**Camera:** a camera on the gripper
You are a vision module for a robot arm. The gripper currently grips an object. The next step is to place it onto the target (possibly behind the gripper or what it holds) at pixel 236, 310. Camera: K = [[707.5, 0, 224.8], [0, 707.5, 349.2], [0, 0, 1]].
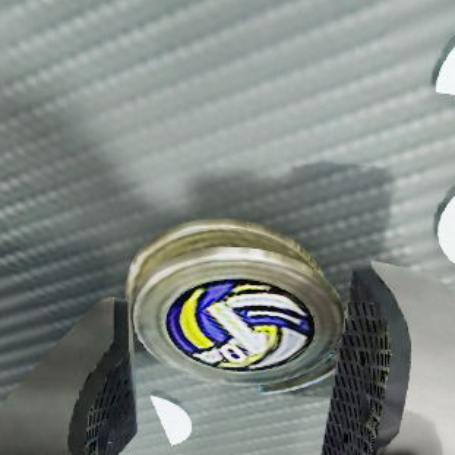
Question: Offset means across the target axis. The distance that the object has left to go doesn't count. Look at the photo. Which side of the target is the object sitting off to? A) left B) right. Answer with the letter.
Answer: B
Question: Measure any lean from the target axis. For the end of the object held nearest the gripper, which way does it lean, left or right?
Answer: right
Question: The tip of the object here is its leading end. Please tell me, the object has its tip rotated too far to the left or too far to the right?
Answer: Too far to the left.
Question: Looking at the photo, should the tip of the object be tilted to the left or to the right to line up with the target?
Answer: To the right.
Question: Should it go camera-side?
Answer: No.
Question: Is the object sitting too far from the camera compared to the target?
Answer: No
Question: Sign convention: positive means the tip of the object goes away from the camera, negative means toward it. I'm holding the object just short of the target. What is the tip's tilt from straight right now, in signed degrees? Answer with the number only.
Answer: -6
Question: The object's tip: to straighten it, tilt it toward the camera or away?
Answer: Away, by 6°.
